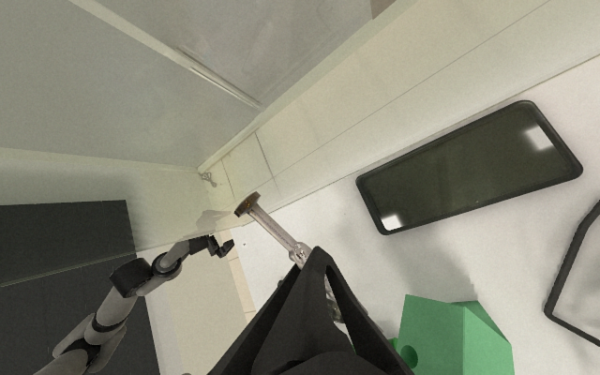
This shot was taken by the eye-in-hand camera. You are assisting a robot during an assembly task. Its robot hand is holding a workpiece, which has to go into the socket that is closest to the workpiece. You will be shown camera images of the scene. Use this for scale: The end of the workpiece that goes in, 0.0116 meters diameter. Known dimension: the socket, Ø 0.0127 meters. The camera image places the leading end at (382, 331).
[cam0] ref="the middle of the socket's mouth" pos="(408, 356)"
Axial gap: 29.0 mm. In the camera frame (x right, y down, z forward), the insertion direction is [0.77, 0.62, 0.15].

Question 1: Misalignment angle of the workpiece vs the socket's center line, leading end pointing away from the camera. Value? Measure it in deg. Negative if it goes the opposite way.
-2
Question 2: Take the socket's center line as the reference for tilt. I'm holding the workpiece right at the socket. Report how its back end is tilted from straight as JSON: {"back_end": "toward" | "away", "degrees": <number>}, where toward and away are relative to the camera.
{"back_end": "away", "degrees": 2}
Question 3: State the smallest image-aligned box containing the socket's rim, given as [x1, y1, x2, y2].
[400, 345, 418, 368]
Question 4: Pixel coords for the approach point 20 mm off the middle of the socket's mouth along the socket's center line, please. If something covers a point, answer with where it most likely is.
(389, 342)
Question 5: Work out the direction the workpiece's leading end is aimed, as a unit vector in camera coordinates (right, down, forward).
[0.71, 0.70, 0.08]
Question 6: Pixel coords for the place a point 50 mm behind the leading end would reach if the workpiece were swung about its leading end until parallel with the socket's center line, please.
(327, 292)
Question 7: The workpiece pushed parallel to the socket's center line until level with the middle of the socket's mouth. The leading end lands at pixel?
(410, 352)
